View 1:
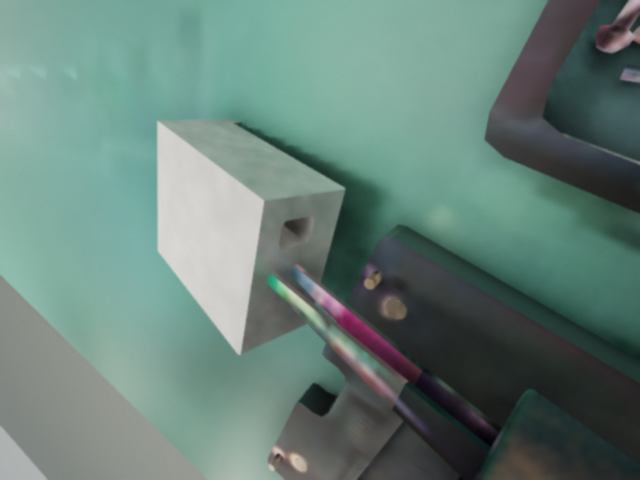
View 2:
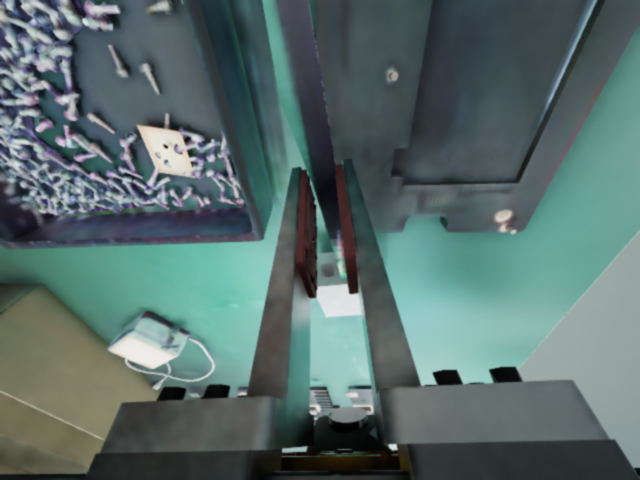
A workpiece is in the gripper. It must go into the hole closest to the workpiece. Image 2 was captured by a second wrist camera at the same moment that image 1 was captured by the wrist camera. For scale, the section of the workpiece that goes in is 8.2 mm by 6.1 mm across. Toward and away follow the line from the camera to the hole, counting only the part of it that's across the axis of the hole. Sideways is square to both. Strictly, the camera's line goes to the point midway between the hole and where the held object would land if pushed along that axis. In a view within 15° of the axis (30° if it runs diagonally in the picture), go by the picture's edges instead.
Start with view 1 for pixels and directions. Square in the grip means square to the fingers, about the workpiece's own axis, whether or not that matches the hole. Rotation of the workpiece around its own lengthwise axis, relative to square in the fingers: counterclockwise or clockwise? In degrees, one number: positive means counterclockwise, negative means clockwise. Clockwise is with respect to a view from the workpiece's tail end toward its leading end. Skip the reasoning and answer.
-1
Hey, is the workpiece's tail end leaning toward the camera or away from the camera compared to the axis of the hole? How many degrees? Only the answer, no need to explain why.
away, 1 degree
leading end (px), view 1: [282, 273]
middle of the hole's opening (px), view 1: [296, 232]
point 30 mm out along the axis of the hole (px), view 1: [399, 311]
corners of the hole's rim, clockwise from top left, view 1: [282, 221], [315, 215], [309, 242], [277, 251]
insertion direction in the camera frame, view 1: [-0.65, -0.49, 0.58]
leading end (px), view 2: [343, 271]
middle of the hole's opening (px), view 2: [327, 270]
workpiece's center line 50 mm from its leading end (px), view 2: [332, 215]
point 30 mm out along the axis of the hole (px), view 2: [318, 241]
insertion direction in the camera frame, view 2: [0.18, 0.59, 0.79]
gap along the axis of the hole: 0.9 mm
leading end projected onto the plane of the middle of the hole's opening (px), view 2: [343, 272]
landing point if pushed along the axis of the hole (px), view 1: [280, 271]
